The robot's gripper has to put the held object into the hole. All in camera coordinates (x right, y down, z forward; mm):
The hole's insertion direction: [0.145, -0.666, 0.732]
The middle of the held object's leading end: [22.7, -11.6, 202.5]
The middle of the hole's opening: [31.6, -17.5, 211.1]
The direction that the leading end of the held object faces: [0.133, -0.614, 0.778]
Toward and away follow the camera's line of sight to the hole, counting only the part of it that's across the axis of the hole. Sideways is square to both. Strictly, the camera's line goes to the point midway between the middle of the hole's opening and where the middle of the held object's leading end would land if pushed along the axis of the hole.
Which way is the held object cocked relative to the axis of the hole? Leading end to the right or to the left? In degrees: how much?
Left, 0.8 degrees

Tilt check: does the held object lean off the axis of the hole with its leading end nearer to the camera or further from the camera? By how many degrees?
Further, 4.0 degrees

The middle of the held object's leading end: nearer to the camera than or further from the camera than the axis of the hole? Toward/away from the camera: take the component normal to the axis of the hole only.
Nearer

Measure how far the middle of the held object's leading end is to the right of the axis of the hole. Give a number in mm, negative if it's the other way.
-7.2
